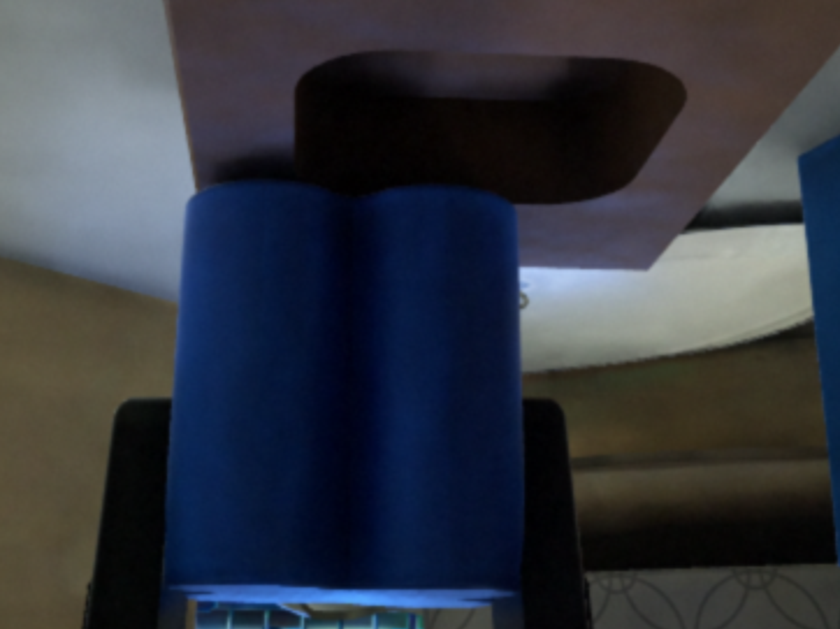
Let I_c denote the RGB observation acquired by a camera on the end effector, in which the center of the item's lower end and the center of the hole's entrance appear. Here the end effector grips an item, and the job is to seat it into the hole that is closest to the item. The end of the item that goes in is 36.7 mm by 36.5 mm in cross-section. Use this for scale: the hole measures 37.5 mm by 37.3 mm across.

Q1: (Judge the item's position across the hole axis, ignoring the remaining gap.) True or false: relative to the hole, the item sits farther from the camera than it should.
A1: True
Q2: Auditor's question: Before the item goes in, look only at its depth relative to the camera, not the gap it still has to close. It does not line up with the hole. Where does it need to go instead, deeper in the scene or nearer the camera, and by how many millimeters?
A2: Nearer the camera, 21.5 mm
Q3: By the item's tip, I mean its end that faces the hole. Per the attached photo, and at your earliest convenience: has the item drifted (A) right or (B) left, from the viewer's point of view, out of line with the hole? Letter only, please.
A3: B
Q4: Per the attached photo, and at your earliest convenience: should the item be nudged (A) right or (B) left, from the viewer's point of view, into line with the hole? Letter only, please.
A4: A
